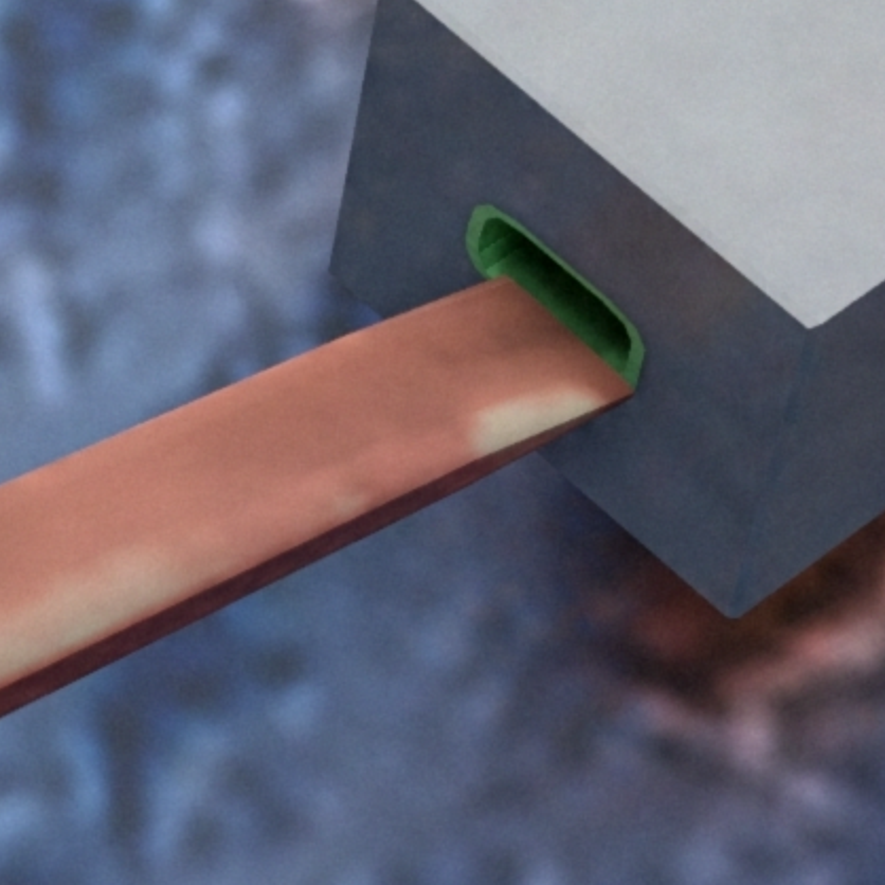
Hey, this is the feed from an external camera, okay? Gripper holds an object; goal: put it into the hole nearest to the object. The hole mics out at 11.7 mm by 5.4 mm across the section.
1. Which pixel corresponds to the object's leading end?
[568, 335]
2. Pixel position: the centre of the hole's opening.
[553, 296]
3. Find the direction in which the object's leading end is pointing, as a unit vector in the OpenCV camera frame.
[0.63, -0.31, 0.71]
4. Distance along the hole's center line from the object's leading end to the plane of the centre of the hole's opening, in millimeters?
2 mm
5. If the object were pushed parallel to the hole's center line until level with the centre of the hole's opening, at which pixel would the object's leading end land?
[598, 315]
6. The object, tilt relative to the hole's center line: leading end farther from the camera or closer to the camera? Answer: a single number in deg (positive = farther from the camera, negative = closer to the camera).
13
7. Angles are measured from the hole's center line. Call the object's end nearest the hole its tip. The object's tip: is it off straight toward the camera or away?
Away, by 13°.
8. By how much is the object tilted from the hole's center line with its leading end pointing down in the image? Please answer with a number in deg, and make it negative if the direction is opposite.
7
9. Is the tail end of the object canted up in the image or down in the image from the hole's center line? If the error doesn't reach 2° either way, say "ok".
up
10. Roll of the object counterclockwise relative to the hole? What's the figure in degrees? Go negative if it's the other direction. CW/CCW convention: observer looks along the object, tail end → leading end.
-2
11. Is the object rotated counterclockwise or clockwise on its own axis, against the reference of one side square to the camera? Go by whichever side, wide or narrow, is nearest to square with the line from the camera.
counterclockwise
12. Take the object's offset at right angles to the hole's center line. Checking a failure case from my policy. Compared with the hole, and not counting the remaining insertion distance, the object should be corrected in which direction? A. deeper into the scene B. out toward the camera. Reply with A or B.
A
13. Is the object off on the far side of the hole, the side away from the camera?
No
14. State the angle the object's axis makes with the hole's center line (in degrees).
14
